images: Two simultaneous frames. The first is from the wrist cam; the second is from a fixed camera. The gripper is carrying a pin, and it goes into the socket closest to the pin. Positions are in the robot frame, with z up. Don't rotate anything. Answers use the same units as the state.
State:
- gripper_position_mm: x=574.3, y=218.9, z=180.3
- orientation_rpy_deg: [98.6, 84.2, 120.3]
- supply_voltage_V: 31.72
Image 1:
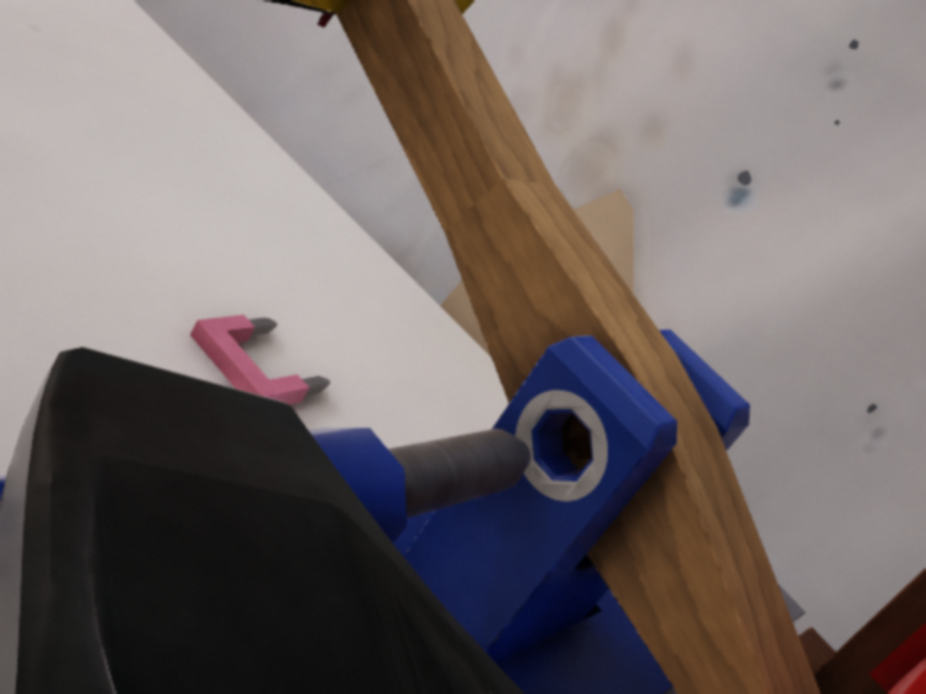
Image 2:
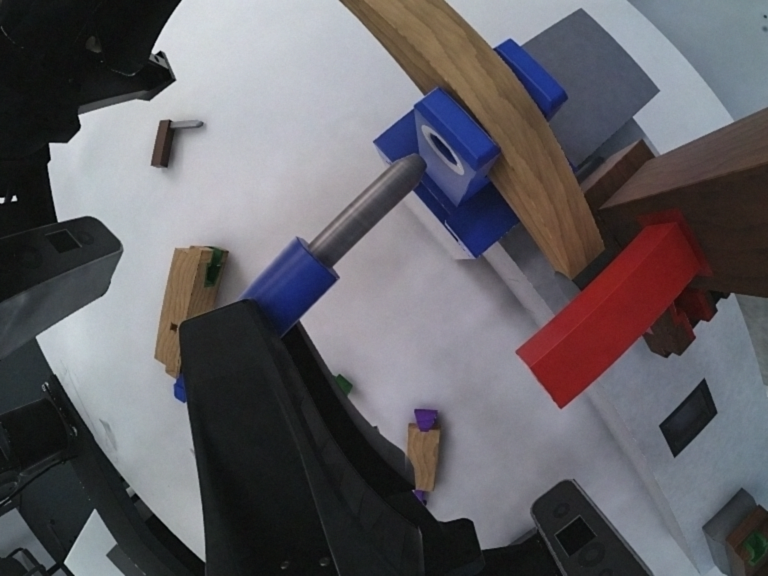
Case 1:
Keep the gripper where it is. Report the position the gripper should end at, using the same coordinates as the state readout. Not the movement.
x=574.3, y=218.9, z=180.3

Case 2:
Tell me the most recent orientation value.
[98.6, 84.2, 120.3]
